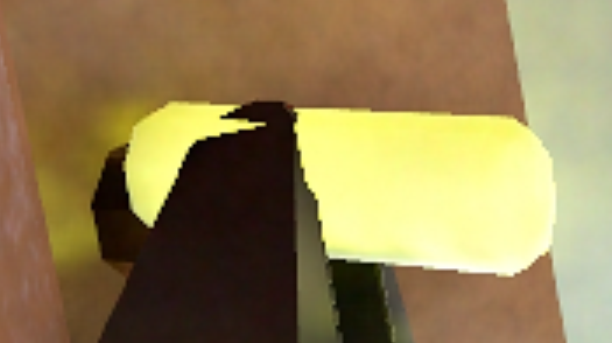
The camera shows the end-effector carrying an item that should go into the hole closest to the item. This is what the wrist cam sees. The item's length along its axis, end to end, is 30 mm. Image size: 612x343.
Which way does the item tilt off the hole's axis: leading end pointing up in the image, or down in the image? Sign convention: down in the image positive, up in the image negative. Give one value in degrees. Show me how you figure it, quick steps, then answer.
Leading end at (151, 170)
20 mm back along its center line: (401, 186)
If it were straight, that would be at (401, 184)
The difference has a component of 2.3 px down in the image
At about 16.97 px/mm, that's 2.3 / 16.97 = 0.1 mm
Its back end leans asin(0.1 / 20) = 0° that way
So: 0
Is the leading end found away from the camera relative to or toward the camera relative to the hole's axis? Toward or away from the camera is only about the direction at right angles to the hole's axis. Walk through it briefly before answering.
Leading end at (151, 170), hole at (140, 209)
Gap along the axis ≈ 0.2 mm
Pushed straight in, it lands at (149, 170)
Its miss has a component of 6.5 px away from the camera
Scale that way ≈ 10.29 px/mm
Offset = 6.5 / 10.29 = 0.6 mm
So: away
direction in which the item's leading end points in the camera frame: [-0.76, 0.05, 0.65]
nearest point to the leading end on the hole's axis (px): (142, 209)
